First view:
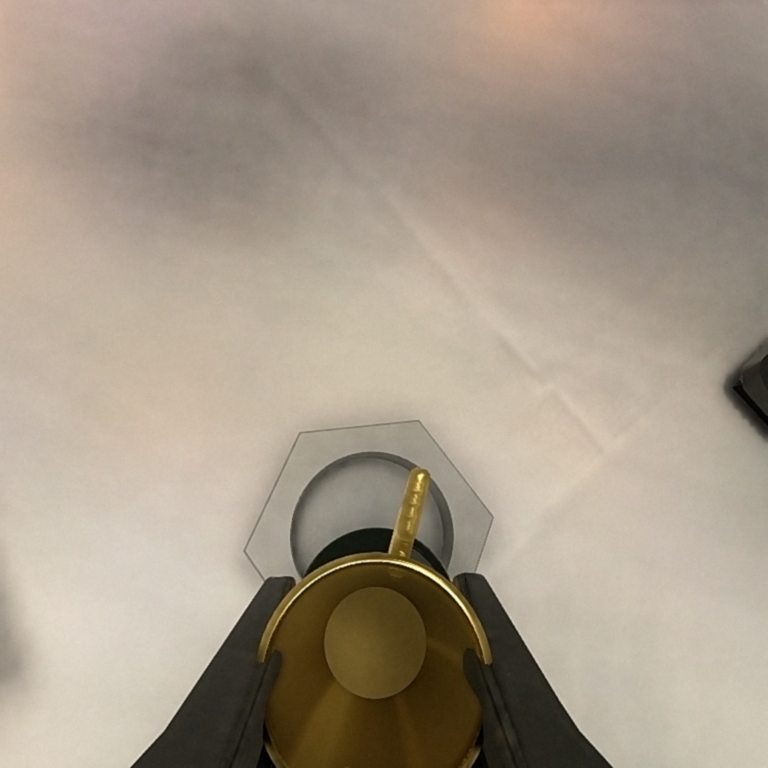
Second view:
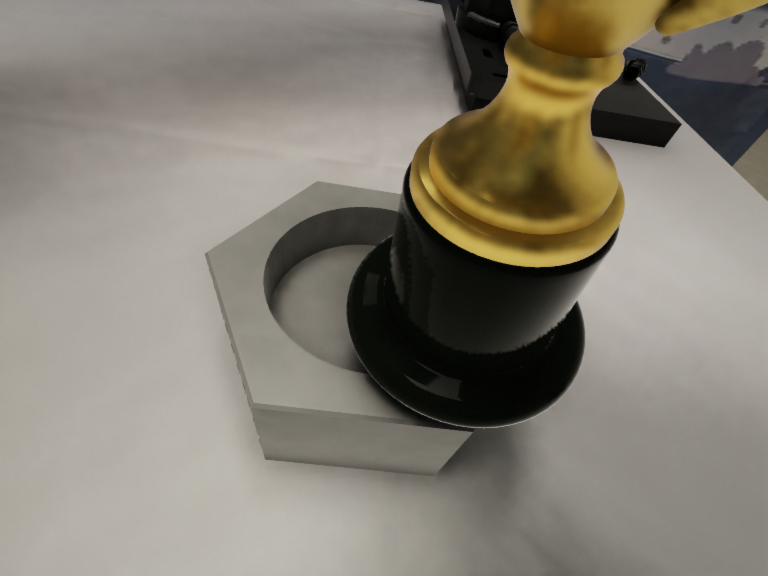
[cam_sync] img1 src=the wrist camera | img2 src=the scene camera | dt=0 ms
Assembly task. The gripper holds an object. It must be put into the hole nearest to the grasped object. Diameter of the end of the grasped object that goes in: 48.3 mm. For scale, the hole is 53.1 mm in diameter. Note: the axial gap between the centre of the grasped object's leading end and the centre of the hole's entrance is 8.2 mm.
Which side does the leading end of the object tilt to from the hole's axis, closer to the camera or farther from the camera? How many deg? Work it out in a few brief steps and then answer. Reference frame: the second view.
If it were straight, the object would be seen about 42° from end-on
It's seen about 36° from end-on
Its back end leans 42 - 36 = 6° closer to the camera, so its leading end points farther from the camera
Final answer: 6° farther
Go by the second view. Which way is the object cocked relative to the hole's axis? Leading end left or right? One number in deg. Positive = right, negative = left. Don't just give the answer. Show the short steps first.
Leading end at [463, 309]
50 mm back along its center line: [567, 43]
If it were straight, that would be at [601, 35]
The difference has a component of 35.1 px left
At about 9.63 px/mm, that's 35.1 / 9.63 = 3.6 mm
Its back end leans asin(3.6 / 50) = 4° that way, so its leading end points right
Final answer: 4
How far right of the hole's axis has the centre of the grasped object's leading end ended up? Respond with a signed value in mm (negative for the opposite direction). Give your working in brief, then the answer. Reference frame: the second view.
Leading end at [463, 309], hole at [377, 275]
Gap along the axis ≈ 8.2 mm
Pushed straight in, it lands at [452, 331]
Its miss has a component of 88.6 px right
Scale that way ≈ 4.29 px/mm
Offset = 88.6 / 4.29 = 20.7 mm
Final answer: 20.7
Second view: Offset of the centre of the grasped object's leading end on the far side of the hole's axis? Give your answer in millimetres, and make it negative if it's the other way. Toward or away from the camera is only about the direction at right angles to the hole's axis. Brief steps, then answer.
Leading end at [463, 309], hole at [377, 275]
Gap along the axis ≈ 8.2 mm
Pushed straight in, it lands at [452, 331]
Its miss has a component of 29.3 px closer to the camera
Scale that way ≈ 3.26 px/mm
Offset = 29.3 / 3.26 = 9.0 mm
Final answer: -9.0
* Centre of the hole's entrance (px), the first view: [373, 533]
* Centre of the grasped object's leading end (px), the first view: [376, 611]
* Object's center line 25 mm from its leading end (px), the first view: [375, 620]
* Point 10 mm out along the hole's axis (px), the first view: [377, 532]
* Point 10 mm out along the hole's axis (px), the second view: [383, 246]
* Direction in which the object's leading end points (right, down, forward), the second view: [-0.05, 0.59, 0.80]
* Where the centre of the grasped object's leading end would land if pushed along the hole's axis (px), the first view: [373, 608]
